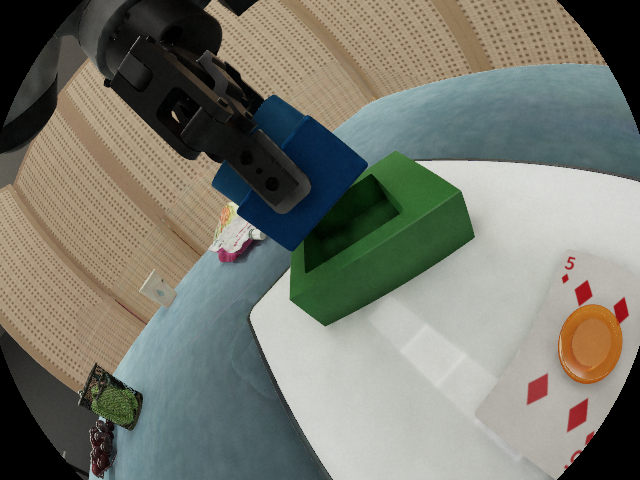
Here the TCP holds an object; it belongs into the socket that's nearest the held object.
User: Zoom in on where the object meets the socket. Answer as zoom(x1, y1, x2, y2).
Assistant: zoom(230, 90, 470, 330)
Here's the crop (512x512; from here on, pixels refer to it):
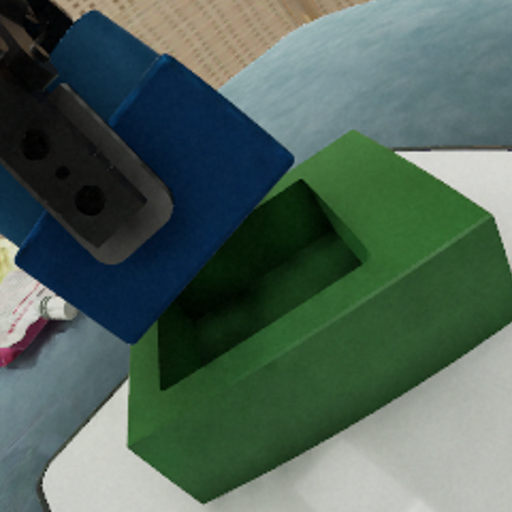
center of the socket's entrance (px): [241, 269]
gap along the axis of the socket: 18 mm
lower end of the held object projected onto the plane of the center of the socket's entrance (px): [242, 268]

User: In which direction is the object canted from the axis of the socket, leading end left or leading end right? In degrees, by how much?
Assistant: 13° right
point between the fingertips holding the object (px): [154, 198]

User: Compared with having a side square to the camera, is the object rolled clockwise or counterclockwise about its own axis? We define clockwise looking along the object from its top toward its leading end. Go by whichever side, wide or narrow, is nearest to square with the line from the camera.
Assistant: clockwise
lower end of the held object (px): [208, 225]
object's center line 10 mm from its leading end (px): [181, 204]
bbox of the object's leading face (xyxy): [132, 134, 299, 350]

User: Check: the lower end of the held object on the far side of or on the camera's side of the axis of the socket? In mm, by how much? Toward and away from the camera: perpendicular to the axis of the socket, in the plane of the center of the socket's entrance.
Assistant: 0 mm

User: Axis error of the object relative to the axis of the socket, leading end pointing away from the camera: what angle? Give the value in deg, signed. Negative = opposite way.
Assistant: -10

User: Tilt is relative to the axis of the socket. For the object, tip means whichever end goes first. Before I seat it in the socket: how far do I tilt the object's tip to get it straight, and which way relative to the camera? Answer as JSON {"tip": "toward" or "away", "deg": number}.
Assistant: {"tip": "away", "deg": 10}
